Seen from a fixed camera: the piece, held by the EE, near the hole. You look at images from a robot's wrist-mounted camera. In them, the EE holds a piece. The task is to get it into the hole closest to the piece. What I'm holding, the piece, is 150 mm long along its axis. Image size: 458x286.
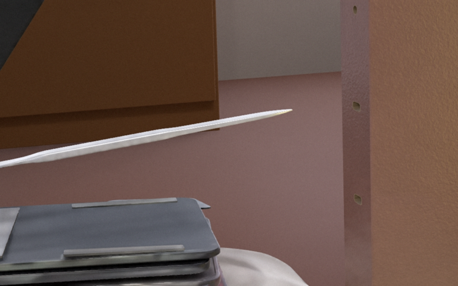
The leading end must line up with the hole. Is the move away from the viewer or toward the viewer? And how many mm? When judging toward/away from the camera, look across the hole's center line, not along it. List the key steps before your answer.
Leading end at (292, 109), hole at (356, 106)
Gap along the axis ≈ 26.2 mm
Pushed straight in, it lands at (353, 102)
Its miss has a component of 2.4 px away from the viewer
Scale that way ≈ 1.08 px/mm
Offset = 2.4 / 1.08 = 2.2 mm
Answer: Toward, 2.2 mm
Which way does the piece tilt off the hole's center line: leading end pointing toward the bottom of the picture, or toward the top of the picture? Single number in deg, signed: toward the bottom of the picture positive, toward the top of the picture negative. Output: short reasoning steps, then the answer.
Leading end at (292, 109)
50 mm back along its center line: (168, 133)
If it were straight, that would be at (168, 124)
The difference has a component of 9.2 px toward the bottom of the picture
At about 2.67 px/mm, that's 9.2 / 2.67 = 3.4 mm
Its tail end leans asin(3.4 / 50) = 4° that way, so its leading end points toward the top of the picture
Answer: -4
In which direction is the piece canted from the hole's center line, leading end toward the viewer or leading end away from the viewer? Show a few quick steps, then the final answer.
If it were straight, the piece would be seen about 68° from end-on
It's seen about 70° from end-on
Its tail end leans 70 - 68 = 2° away from the viewer, so its leading end points toward the viewer
Answer: Toward
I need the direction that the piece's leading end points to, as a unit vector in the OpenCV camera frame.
[0.94, -0.18, 0.28]
